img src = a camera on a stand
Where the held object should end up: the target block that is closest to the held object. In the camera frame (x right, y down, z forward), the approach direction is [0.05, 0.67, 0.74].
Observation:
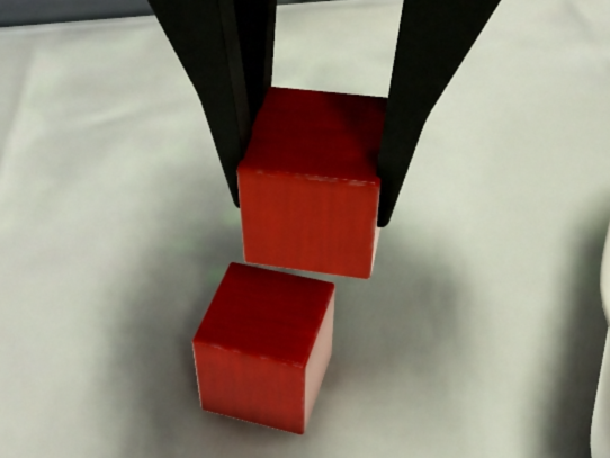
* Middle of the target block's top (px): [265, 310]
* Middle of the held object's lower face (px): [317, 228]
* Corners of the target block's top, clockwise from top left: [230, 259], [336, 281], [304, 367], [189, 340]
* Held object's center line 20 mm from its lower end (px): [318, 168]
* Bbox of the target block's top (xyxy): [189, 259, 336, 367]
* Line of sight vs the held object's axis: 45°
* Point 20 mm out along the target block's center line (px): [263, 256]
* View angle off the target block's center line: 42°
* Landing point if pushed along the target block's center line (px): [315, 284]
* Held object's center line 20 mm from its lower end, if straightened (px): [319, 165]
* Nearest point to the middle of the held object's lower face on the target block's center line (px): [263, 254]

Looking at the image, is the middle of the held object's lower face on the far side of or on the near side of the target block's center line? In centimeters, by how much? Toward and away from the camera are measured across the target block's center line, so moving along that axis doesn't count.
0.96 cm to the far side

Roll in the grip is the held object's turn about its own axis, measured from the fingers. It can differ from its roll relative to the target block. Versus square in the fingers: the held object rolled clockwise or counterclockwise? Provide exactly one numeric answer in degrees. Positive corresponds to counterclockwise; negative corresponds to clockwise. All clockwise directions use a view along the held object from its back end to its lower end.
+1

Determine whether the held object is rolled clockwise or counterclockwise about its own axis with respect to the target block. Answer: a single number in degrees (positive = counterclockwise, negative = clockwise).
+5

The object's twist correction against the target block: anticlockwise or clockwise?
The twist correction is clockwise.

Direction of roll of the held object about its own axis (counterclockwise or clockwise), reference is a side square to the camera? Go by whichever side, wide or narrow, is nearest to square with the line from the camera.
Clockwise

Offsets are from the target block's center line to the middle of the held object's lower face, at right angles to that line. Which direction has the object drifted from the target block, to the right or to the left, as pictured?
It has drifted to the right.

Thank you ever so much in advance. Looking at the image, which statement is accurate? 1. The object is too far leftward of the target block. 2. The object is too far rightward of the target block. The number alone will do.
2

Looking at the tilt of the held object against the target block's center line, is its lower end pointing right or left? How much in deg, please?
1° right

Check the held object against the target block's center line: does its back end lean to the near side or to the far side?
Near side
